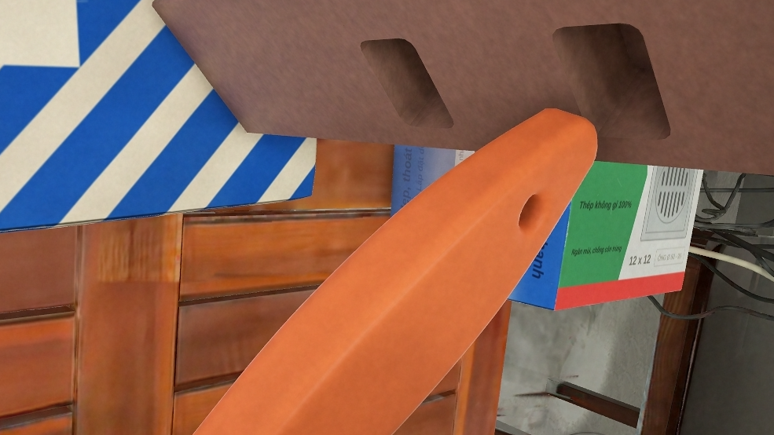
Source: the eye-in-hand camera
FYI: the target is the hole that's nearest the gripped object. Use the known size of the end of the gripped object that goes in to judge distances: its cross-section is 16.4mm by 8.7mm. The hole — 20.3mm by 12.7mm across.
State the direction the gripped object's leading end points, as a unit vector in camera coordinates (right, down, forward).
[0.69, -0.70, 0.18]

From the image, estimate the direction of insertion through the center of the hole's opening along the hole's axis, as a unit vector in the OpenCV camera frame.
[0.58, -0.75, 0.31]

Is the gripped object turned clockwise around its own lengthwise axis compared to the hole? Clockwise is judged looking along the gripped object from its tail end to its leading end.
yes

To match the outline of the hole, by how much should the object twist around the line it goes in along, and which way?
Anticlockwise, 10°.

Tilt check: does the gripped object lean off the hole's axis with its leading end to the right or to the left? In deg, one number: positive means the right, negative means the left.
8

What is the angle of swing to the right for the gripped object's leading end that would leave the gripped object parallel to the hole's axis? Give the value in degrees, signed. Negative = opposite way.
-8

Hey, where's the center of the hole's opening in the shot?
[611, 85]

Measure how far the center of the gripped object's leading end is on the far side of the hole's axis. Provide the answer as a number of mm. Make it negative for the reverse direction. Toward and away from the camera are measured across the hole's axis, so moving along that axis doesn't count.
2.5

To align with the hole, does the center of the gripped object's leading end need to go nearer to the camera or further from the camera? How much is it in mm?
2.5 mm nearer

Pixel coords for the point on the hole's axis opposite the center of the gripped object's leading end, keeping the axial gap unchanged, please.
[589, 118]

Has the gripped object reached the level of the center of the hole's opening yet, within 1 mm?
no

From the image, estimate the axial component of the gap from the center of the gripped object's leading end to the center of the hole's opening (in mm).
6.6

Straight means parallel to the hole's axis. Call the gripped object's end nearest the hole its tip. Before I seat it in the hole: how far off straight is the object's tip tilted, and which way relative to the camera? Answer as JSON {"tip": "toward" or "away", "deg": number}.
{"tip": "toward", "deg": 6}

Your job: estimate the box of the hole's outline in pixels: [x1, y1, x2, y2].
[547, 21, 674, 140]

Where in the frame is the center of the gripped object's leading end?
[578, 125]

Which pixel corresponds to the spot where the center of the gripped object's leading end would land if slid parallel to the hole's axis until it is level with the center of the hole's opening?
[600, 93]
